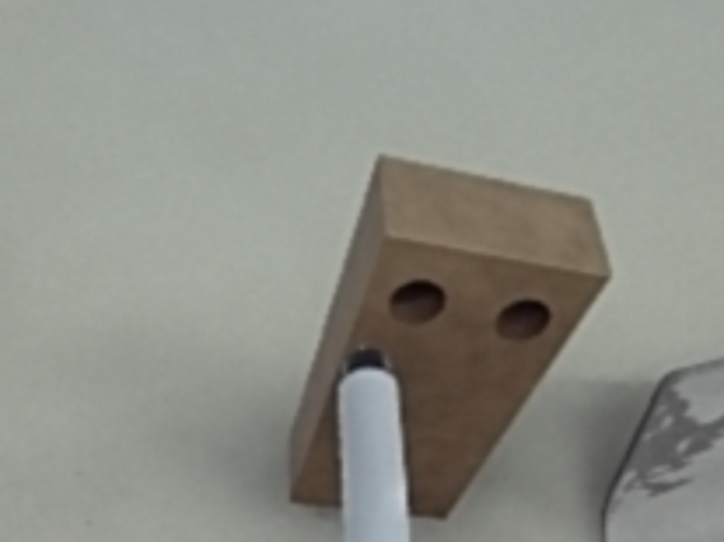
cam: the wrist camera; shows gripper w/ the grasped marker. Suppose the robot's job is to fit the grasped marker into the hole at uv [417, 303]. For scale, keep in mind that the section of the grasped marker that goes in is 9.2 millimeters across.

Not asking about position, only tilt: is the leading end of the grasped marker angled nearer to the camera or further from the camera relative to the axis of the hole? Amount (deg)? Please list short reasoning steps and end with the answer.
If it were straight, the grasped marker would be seen about 47° from end-on
It's seen about 47° from end-on
Its tail end leans 47 - 47 = 0°
So: 0°
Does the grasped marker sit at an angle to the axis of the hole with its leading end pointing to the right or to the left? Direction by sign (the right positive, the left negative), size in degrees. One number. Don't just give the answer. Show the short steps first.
Leading end at (366, 361)
30 mm back along its center line: (375, 514)
If it were straight, that would be at (377, 513)
The difference has a component of 1.8 px to the left
At about 6.74 px/mm, that's 1.8 / 6.74 = 0.3 mm
Its tail end leans asin(0.3 / 30) = 1° that way, so its leading end points to the right
So: +1
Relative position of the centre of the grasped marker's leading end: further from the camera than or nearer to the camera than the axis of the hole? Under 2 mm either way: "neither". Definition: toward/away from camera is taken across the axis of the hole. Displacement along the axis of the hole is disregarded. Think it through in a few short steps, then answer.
Leading end at (366, 361), hole at (417, 303)
Gap along the axis ≈ 15.2 mm
Pushed straight in, it lands at (361, 296)
Its miss has a component of 13.6 px nearer to the camera
Scale that way ≈ 4.34 px/mm
Offset = 13.6 / 4.34 = 3.1 mm
So: Nearer
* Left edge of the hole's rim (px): (388, 306)
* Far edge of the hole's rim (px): (418, 324)
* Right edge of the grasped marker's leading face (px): (388, 359)
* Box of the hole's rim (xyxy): [388, 280, 445, 324]
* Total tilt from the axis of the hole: 1°
